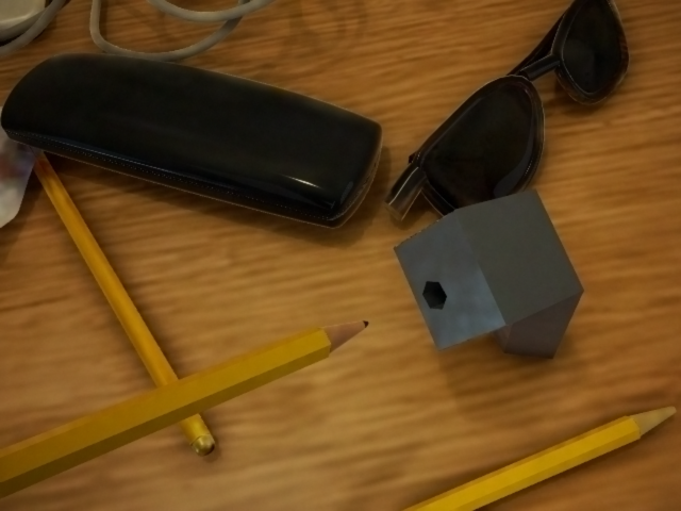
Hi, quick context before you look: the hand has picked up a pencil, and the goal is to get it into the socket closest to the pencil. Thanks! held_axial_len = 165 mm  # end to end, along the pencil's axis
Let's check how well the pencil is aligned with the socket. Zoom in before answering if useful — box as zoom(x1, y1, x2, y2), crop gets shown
zoom(230, 170, 510, 450)
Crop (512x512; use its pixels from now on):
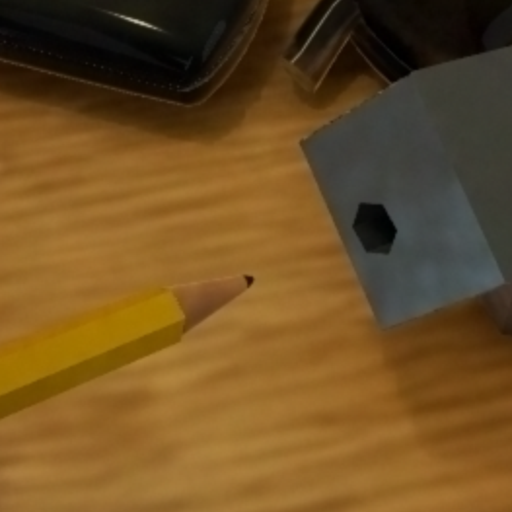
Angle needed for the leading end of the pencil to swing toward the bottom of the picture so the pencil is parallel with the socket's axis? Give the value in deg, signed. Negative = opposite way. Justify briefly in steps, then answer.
Leading end at (252, 278)
30 mm back along its center line: (61, 357)
If it were straight, that would be at (65, 349)
The difference has a component of 6.0 px toward the bottom of the picture
At about 8.67 px/mm, that's 6.0 / 8.67 = 0.7 mm
Its back end leans asin(0.7 / 30) = 1° that way, so its leading end points toward the top of the picture
So: 1
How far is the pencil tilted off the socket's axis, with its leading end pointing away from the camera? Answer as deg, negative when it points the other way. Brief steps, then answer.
If it were straight, the pencil would be seen about 51° from end-on
It's seen about 53° from end-on
Its back end leans 53 - 51 = 2° further from the camera, so its leading end points nearer to the camera
So: -2
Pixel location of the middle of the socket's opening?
(374, 228)
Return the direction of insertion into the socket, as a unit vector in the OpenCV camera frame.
[0.75, -0.21, 0.63]
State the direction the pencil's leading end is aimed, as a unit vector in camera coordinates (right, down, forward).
[0.77, -0.24, 0.59]
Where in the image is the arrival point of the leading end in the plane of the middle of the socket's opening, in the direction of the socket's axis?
(382, 229)
